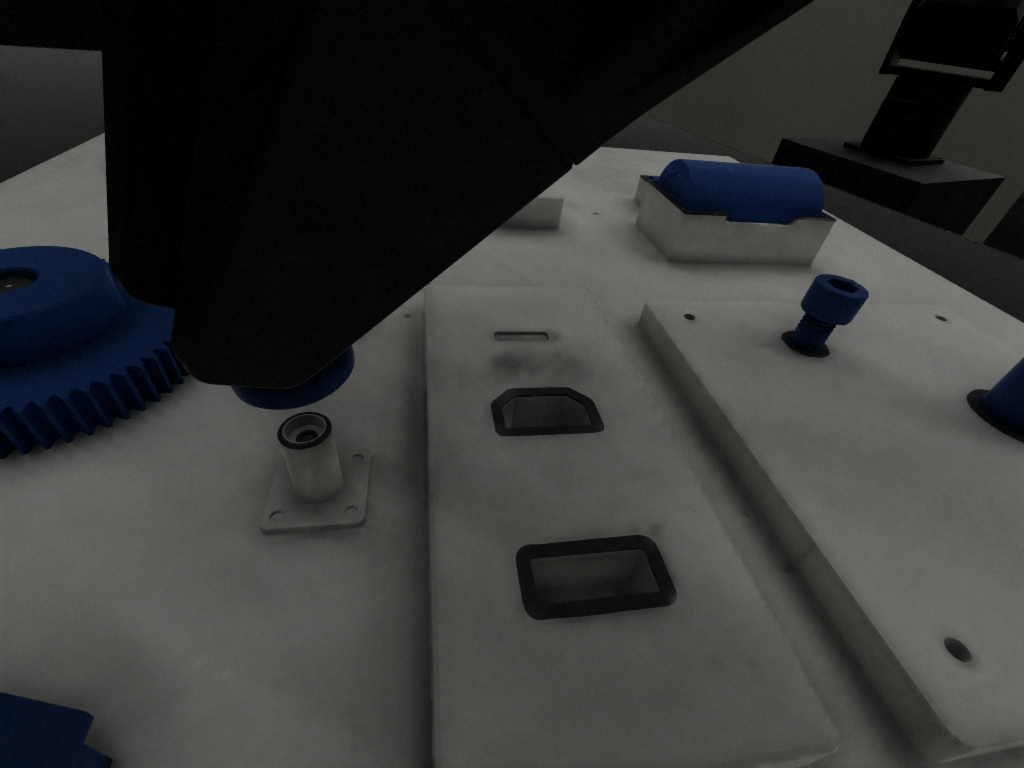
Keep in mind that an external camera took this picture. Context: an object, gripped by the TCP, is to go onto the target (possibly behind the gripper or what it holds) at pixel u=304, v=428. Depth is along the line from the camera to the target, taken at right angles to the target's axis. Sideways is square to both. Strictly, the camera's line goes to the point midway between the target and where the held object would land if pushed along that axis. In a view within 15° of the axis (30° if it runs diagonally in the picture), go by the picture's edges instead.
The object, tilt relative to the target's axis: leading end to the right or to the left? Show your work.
Leading end at (295, 369)
10 mm back along its center line: (269, 302)
If it were straight, that would be at (277, 298)
The difference has a component of 9.2 px to the left
At about 10.1 px/mm, that's 9.2 / 10.1 = 0.9 mm
Its back end leans asin(0.9 / 10) = 5° that way, so its leading end points to the right
So: right

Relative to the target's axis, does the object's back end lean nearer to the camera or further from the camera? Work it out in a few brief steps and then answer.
If it were straight, the object would be seen about 53° from end-on
It's seen about 50° from end-on
Its back end leans 53 - 50 = 3° nearer to the camera, so its leading end points further from the camera
So: nearer

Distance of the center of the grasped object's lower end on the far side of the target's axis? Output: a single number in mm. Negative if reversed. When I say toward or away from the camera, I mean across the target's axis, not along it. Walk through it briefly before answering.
Leading end at (295, 369), target at (304, 428)
Gap along the axis ≈ 20.3 mm
Pushed straight on, it lands at (322, 473)
Its miss has a component of 48.4 px nearer to the camera
Scale that way ≈ 4.54 px/mm
Offset = 48.4 / 4.54 = 10.7 mm
So: -10.7
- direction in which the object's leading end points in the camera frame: [-0.04, 0.71, 0.71]
